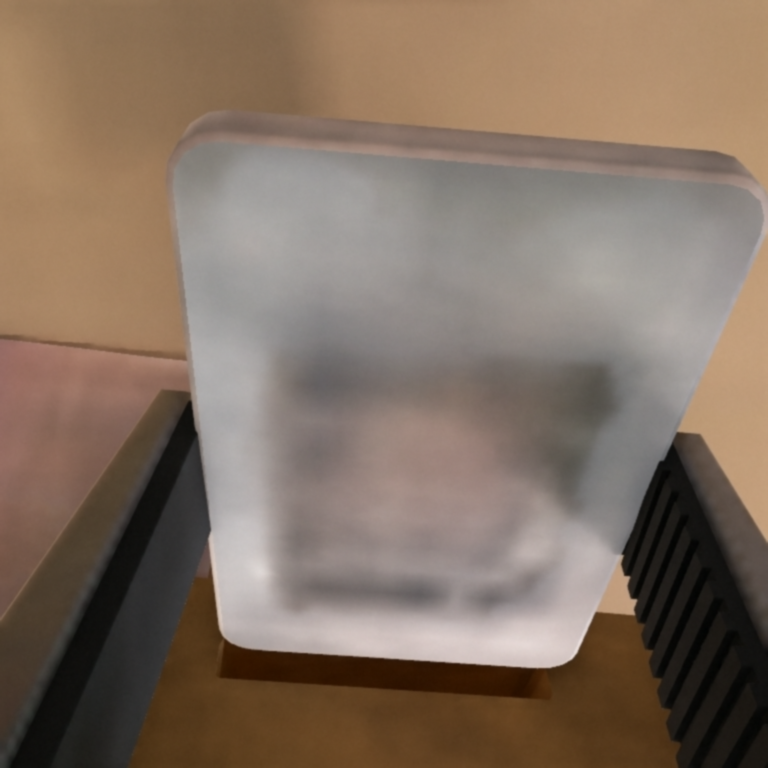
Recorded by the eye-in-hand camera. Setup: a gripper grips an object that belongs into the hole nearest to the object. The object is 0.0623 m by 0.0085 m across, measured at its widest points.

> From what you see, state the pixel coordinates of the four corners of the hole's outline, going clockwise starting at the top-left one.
(221, 632), (542, 656), (553, 700), (214, 677)
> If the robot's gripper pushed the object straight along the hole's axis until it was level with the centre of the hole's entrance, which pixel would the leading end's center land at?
(387, 666)
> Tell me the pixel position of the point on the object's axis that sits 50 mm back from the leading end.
(428, 442)
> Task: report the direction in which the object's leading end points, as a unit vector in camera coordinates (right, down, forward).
[-0.08, 0.77, 0.63]
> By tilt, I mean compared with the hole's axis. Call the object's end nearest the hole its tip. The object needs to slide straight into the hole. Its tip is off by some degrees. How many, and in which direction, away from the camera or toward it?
6 degrees, away from the camera.
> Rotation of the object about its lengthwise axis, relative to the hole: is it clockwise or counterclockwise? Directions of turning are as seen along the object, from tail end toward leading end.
Clockwise
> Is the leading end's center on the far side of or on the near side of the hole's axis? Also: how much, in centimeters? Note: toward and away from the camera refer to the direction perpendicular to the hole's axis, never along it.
Near side, 0.01 cm
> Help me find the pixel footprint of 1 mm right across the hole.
5.4
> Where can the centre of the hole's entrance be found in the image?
(388, 666)
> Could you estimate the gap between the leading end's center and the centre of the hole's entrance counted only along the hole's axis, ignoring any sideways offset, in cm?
0.80 cm
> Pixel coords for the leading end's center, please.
(396, 640)
